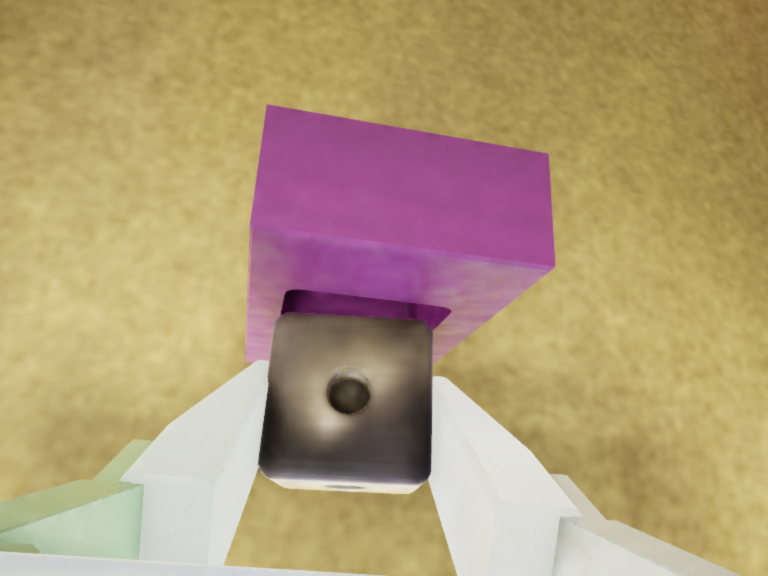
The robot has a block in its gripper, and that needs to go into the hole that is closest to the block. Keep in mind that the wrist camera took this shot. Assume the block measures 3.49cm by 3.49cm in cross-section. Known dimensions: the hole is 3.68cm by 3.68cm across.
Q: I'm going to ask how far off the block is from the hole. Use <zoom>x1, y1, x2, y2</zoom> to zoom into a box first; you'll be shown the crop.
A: <zoom>190, 236, 530, 576</zoom>
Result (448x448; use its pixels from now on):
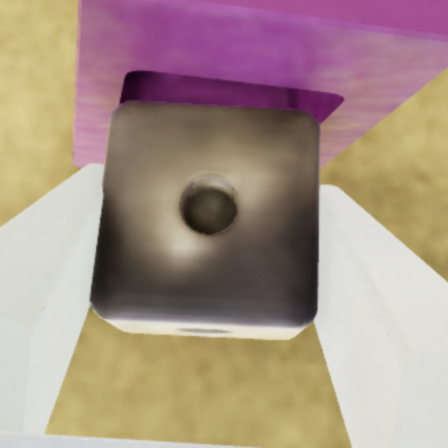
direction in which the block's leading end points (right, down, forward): [0.04, -0.93, 0.37]
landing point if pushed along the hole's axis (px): (218, 118)
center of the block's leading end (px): (217, 131)
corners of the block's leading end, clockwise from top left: (113, 94), (319, 105), (301, 160), (134, 152)
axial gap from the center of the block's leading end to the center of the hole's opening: 2 mm
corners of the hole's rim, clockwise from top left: (126, 68), (350, 95), (292, 151), (113, 132)
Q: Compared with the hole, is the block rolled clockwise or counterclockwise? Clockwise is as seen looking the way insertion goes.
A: counterclockwise
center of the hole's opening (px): (220, 115)
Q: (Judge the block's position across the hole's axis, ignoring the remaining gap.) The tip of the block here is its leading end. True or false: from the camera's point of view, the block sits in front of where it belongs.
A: False
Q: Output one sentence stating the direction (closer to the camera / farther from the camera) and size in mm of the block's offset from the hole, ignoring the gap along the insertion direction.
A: The block is 2 mm farther from the camera.
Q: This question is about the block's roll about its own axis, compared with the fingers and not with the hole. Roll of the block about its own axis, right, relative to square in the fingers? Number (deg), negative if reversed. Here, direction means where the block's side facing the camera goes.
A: -4
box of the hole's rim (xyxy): [113, 68, 350, 151]
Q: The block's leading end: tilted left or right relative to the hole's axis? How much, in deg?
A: 0°
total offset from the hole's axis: 2 mm
